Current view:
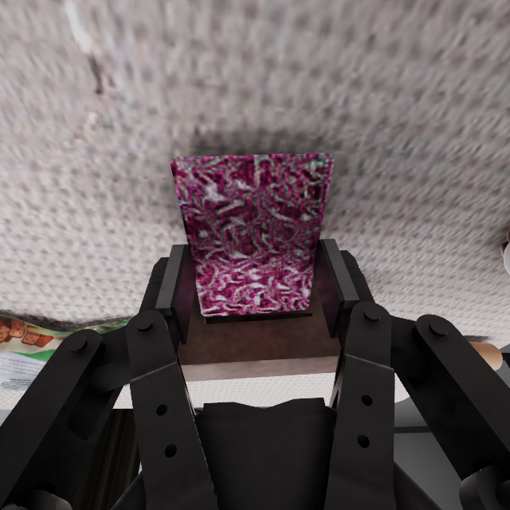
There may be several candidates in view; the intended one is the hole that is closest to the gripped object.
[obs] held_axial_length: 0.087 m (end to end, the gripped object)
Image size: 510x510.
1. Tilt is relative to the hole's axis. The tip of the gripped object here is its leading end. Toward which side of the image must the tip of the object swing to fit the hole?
Left
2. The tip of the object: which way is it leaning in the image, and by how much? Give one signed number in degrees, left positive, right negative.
-3°
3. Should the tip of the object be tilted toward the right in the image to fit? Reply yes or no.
no
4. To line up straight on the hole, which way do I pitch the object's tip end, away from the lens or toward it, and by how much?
Away from the lens, 9°
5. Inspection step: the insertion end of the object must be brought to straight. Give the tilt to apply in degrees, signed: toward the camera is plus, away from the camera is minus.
-9°
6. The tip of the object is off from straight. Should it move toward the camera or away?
away
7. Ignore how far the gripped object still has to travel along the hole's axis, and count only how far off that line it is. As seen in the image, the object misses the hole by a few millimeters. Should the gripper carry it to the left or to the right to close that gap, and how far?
To the right, 2.3 mm
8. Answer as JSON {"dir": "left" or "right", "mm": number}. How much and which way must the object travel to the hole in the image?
{"dir": "right", "mm": 2.3}
